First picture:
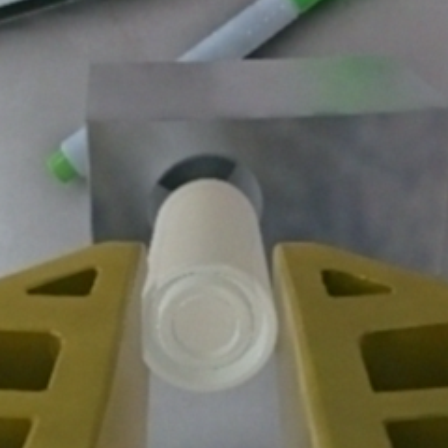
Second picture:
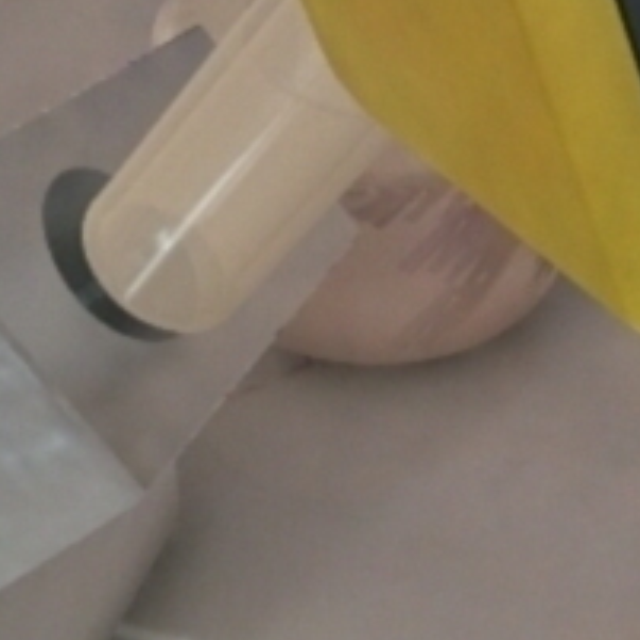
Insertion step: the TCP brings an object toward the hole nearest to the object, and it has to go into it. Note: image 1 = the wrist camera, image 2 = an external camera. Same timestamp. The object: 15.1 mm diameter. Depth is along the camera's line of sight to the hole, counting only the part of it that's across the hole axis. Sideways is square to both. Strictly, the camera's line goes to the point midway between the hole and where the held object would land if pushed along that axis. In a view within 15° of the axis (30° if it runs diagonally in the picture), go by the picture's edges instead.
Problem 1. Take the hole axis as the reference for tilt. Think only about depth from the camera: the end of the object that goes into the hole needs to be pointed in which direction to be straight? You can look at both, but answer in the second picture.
Toward the camera
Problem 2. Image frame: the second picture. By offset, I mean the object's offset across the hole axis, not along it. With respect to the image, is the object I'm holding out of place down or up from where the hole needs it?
down
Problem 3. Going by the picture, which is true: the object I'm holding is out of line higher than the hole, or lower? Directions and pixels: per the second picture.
lower
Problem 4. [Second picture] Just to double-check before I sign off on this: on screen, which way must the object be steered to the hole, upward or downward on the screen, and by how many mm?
Upward, 2.4 mm
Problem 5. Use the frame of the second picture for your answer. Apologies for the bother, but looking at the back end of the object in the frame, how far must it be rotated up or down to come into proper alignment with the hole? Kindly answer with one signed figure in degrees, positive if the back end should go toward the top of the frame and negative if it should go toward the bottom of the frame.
-10.4°
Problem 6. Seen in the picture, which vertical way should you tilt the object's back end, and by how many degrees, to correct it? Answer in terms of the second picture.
Down, 10.4°
